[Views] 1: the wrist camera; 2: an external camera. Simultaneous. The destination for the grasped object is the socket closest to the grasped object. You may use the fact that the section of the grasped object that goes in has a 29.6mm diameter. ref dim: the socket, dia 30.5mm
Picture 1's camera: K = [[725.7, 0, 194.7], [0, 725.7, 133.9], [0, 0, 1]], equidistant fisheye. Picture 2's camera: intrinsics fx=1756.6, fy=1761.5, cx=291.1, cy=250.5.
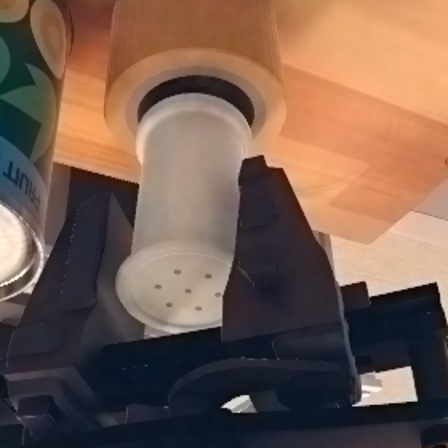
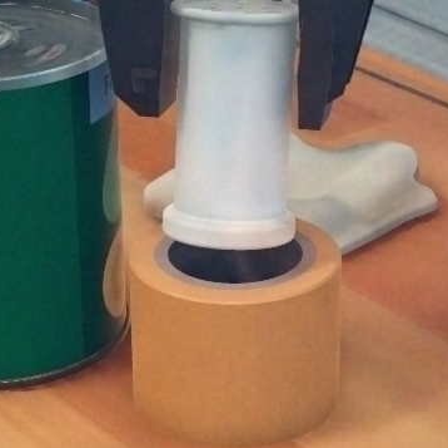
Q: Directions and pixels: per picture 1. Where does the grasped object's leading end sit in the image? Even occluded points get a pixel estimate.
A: (194, 138)
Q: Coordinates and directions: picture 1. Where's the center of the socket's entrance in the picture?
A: (195, 116)
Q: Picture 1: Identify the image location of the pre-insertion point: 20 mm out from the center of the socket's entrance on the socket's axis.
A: (197, 178)
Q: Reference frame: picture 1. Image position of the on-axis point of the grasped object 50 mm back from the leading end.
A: (188, 289)
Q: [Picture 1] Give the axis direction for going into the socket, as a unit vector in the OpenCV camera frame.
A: [-0.02, -0.77, 0.64]
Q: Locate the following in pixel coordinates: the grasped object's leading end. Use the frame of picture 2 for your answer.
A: (228, 234)
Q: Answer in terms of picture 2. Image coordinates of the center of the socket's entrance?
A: (235, 252)
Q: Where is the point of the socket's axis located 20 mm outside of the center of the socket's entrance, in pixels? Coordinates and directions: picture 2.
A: (234, 171)
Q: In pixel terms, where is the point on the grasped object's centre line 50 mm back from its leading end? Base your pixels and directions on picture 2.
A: (239, 9)
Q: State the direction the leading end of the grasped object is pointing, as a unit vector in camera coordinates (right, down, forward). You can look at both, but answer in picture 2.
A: [-0.06, 0.97, 0.25]
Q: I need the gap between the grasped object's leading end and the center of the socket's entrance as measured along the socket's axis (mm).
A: 5.5 mm
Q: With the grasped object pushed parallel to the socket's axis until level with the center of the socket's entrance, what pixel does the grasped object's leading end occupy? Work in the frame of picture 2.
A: (228, 256)
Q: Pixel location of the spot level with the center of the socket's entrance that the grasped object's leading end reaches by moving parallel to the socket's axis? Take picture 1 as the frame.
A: (193, 122)
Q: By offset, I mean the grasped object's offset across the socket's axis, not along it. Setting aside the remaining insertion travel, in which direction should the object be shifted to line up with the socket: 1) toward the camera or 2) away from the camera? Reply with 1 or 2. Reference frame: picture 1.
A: 1
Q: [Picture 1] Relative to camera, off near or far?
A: Far
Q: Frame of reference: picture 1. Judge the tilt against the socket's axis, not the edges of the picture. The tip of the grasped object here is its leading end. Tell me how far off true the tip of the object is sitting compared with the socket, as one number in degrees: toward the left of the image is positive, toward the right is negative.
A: -2°
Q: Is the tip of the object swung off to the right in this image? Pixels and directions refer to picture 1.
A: Yes.
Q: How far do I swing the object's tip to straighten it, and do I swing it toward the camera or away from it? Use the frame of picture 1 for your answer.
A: 12°, toward the camera
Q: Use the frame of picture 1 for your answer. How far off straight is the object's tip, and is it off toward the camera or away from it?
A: 12°, away from the camera
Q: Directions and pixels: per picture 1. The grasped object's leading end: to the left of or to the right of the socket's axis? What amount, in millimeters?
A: left, 0.6 mm
